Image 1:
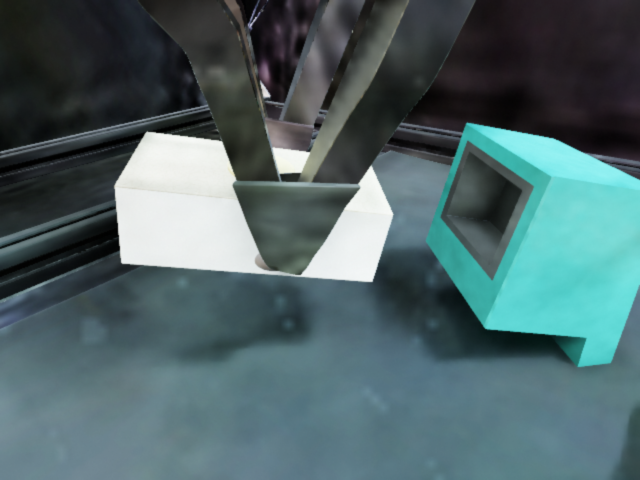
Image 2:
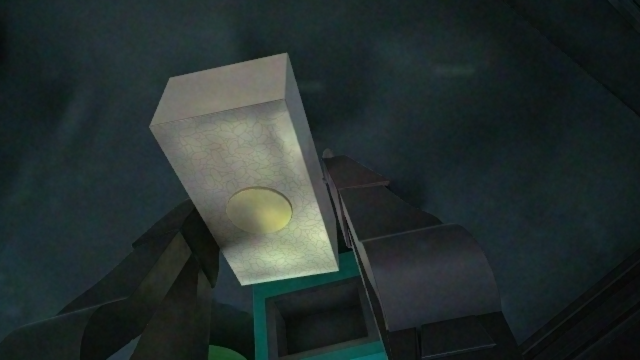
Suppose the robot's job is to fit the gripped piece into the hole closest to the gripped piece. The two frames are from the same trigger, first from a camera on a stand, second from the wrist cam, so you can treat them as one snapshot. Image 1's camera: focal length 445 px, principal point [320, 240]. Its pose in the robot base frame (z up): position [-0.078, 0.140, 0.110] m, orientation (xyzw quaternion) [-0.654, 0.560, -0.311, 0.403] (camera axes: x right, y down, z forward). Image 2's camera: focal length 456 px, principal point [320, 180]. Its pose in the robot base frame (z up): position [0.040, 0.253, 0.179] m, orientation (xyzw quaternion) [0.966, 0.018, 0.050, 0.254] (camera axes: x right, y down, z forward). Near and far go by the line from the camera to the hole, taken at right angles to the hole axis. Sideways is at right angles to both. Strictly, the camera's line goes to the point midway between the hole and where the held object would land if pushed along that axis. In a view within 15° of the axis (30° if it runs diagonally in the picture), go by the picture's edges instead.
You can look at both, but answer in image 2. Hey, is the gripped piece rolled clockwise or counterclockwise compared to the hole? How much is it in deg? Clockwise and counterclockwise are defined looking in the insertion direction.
Clockwise, 6°

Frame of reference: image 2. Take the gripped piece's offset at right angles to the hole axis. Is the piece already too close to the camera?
No

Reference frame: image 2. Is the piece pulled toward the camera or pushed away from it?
pushed

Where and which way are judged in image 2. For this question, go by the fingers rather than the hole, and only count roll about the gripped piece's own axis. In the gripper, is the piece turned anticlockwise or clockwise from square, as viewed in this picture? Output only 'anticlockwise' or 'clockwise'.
clockwise

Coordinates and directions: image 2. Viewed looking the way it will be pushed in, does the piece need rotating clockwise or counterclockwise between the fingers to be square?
counterclockwise

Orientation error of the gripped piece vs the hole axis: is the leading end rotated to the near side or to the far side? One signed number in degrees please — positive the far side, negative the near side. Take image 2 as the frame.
-2

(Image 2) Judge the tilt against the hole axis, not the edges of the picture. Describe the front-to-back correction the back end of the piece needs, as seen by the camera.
Leaning toward the camera
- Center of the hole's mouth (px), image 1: [478, 204]
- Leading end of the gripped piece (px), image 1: [370, 217]
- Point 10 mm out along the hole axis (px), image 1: [450, 200]
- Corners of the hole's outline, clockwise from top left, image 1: [469, 151], [522, 190], [489, 266], [446, 215]
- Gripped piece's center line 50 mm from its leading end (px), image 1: [205, 200]
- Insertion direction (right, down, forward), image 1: [0.97, 0.12, 0.20]
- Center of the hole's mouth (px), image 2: [318, 318]
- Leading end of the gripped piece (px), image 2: [290, 251]
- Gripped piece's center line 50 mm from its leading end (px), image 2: [246, 145]
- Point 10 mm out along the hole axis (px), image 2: [313, 305]
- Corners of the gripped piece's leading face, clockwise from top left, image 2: [247, 233], [335, 219], [339, 271], [241, 286]
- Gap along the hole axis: 34.6 mm
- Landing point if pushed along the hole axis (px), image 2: [311, 300]
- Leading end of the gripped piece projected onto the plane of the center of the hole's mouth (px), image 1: [471, 231]

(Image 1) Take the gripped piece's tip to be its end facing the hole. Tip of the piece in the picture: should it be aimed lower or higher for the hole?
lower

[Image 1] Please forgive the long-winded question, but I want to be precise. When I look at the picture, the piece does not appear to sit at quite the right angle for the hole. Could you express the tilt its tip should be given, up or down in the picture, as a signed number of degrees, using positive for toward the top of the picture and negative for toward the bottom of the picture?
-2°

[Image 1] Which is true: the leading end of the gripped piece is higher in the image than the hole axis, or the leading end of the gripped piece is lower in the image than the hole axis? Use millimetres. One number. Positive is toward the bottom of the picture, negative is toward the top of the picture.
8.7

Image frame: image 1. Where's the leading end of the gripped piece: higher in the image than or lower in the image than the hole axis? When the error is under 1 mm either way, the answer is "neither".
Lower
